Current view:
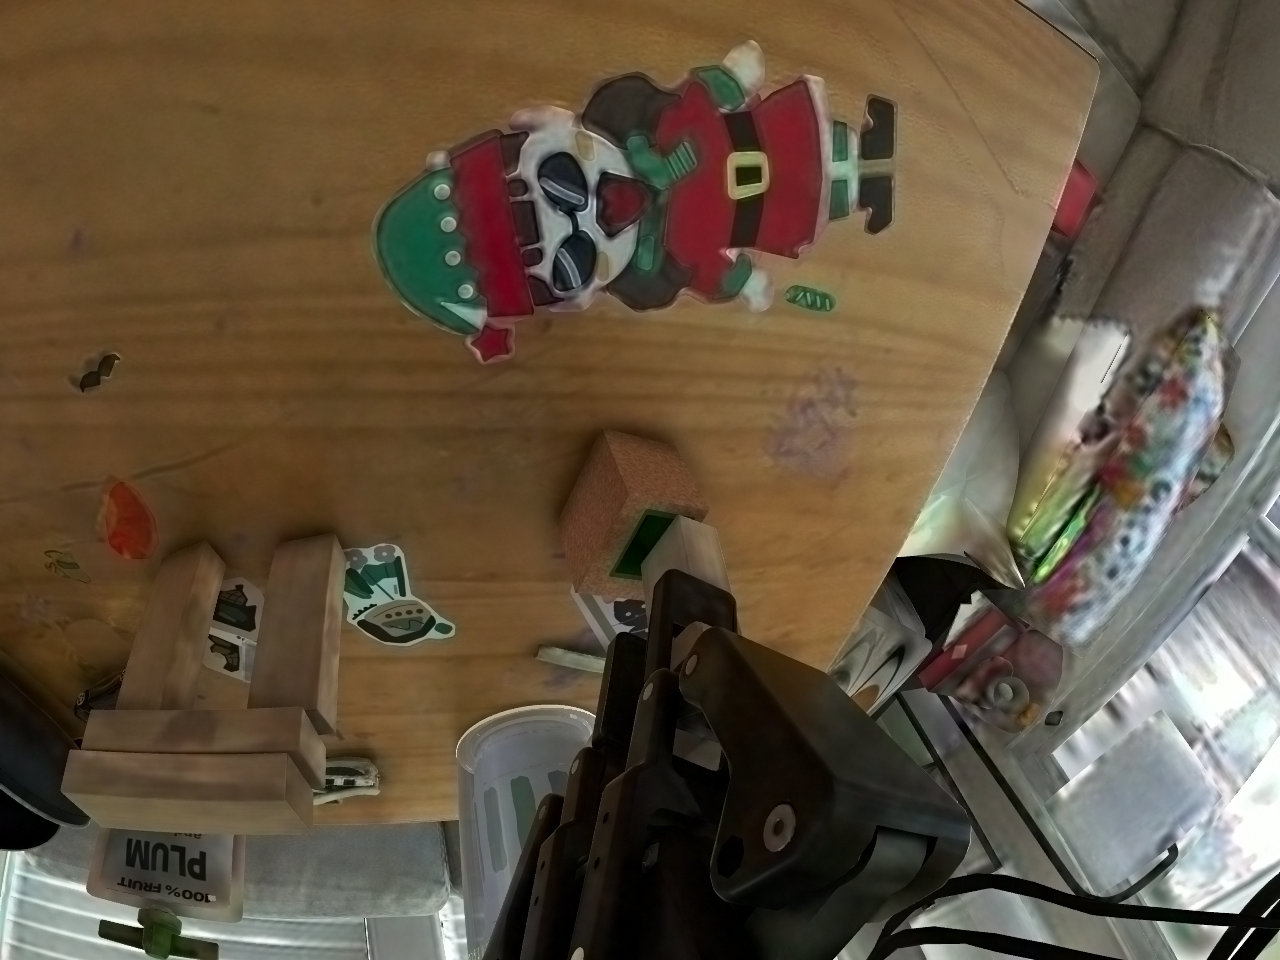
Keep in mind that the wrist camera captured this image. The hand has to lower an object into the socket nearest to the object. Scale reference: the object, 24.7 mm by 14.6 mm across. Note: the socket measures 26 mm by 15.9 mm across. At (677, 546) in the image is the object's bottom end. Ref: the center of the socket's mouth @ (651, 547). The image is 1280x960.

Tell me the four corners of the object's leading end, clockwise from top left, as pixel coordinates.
(677, 513), (716, 527), (677, 576), (639, 564)

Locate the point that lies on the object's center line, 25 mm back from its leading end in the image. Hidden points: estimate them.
(687, 604)

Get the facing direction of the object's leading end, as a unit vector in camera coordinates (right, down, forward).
[-0.08, -0.60, 0.79]

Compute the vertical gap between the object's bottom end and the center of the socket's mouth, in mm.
4.0

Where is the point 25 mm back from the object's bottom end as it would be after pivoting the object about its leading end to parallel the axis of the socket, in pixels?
(703, 603)

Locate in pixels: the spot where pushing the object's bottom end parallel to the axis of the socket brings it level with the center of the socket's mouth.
(673, 538)

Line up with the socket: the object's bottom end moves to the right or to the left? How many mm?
8.0 mm left

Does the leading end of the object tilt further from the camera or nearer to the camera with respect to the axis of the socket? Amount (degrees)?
5° further

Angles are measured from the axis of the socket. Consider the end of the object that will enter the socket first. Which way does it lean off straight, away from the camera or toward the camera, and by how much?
Away from the camera, 5°

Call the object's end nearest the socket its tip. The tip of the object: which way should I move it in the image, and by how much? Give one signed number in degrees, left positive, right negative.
10°

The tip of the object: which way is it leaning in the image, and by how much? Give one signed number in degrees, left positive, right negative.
-10°

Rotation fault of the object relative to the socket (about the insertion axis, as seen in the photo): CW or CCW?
CW

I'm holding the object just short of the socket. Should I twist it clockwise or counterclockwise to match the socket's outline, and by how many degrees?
Counterclockwise, 3 degrees.
